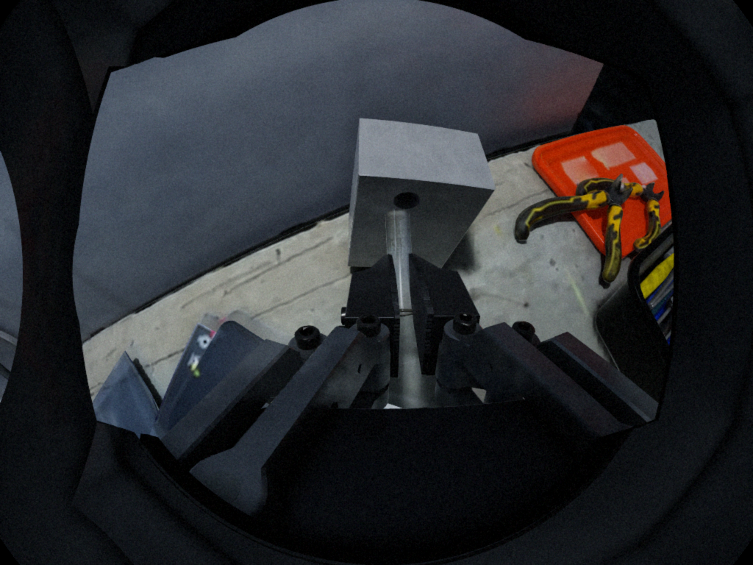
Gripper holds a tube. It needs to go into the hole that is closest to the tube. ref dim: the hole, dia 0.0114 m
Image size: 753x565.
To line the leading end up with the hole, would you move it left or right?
right

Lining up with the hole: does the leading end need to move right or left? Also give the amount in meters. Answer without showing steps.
0.005 m right

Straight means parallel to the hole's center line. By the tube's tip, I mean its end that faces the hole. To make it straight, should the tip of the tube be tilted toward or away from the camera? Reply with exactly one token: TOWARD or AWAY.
AWAY

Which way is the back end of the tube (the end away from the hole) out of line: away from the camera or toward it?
Away from the camera

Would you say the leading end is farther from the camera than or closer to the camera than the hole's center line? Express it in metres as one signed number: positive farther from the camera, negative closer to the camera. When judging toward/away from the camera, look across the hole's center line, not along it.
0.008

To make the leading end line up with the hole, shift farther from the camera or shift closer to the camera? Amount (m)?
0.008 m closer
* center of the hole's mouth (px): (406, 200)
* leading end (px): (397, 214)
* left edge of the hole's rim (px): (392, 201)
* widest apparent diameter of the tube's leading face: 24 px
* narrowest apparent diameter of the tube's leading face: 12 px
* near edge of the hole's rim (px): (406, 192)
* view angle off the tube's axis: 61.3°
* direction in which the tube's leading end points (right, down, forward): [-0.03, -0.96, 0.28]
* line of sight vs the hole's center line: 52.0°
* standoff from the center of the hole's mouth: 0.001 m
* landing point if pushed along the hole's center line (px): (397, 212)
